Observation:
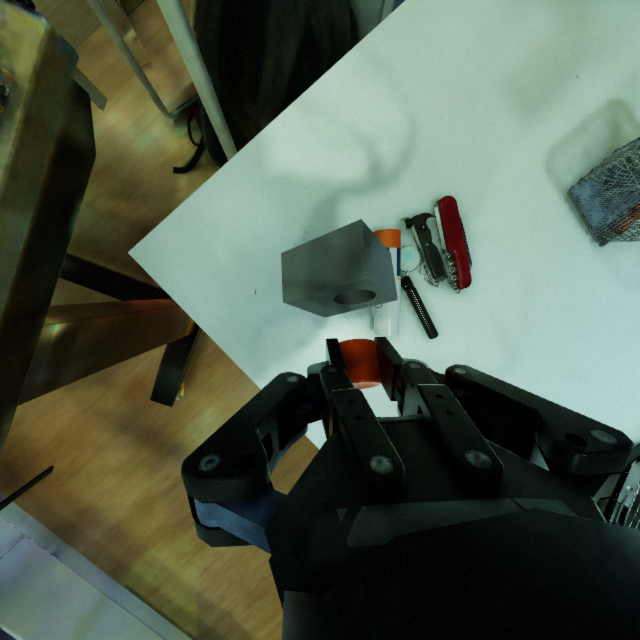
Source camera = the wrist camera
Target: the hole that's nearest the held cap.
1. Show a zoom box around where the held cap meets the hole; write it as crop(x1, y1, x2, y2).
crop(260, 280, 400, 420)
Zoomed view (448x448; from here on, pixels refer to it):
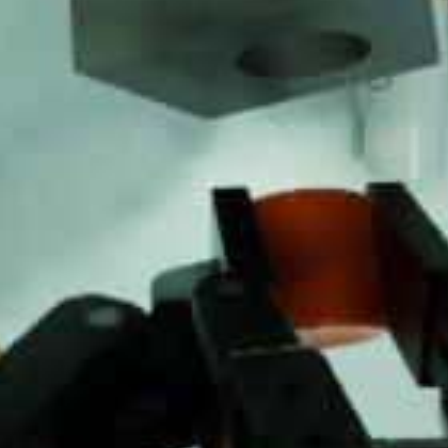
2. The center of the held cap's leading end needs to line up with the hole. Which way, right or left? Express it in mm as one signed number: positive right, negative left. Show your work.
Leading end at (302, 210), hole at (302, 56)
Gap along the axis ≈ 32.1 mm
Pushed straight in, it lands at (286, 58)
Its miss has a component of 16.7 px left
Scale that way ≈ 4.86 px/mm
Offset = 16.7 / 4.86 = 3.4 mm
Answer: 3.4
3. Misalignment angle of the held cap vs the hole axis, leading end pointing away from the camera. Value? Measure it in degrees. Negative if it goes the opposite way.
8
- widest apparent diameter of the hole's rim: 137 px
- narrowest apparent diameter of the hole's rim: 45 px
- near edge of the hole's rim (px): (300, 32)
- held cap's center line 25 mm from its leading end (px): (317, 338)
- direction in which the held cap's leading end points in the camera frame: [-0.06, -0.92, 0.40]
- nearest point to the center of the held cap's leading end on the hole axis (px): (319, 209)
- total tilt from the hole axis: 8 degrees
